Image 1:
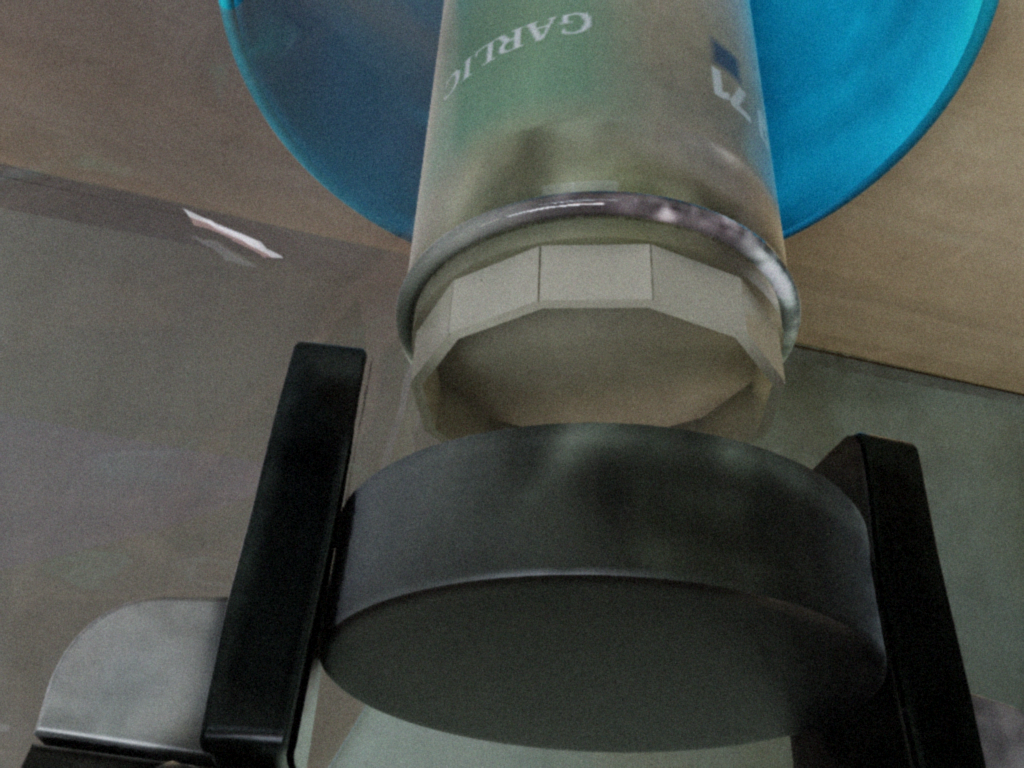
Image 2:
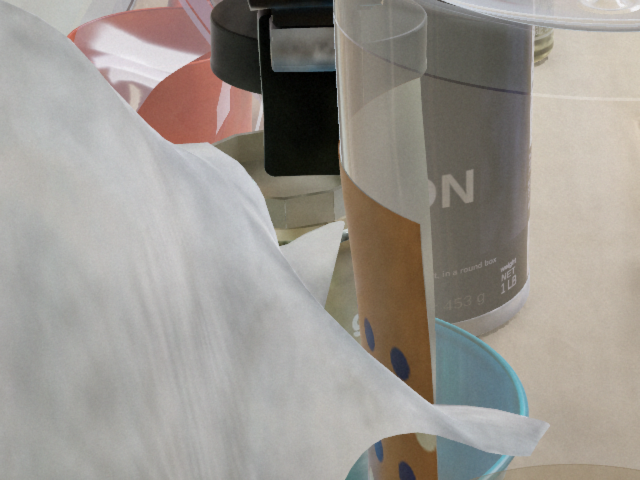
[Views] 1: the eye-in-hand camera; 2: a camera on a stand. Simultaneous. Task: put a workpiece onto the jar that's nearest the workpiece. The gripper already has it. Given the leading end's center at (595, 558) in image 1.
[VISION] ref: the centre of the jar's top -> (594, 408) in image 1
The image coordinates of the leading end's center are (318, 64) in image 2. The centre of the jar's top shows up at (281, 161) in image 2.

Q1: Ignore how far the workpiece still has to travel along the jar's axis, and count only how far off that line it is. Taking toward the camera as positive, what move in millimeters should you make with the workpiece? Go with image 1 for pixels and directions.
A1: -10.0 mm
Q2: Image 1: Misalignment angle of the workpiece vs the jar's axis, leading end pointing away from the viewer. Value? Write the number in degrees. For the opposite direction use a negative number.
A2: 3
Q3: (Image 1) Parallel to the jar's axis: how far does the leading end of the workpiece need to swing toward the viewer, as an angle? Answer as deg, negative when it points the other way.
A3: 3
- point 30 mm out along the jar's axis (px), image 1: (595, 661)
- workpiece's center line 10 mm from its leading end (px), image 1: (595, 660)
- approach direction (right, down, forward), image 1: [0.04, -0.85, 0.53]
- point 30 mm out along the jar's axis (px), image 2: (275, 40)
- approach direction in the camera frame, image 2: [0.04, 0.90, 0.43]
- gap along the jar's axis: 22.8 mm
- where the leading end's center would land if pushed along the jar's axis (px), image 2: (321, 155)
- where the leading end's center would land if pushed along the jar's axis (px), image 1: (594, 362)
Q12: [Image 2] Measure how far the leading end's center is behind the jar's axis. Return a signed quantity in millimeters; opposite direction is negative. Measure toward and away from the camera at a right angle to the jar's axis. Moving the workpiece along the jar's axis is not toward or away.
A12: 2.8
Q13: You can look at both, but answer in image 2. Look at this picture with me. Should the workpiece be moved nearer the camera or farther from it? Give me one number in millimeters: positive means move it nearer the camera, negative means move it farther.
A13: +2.8 mm
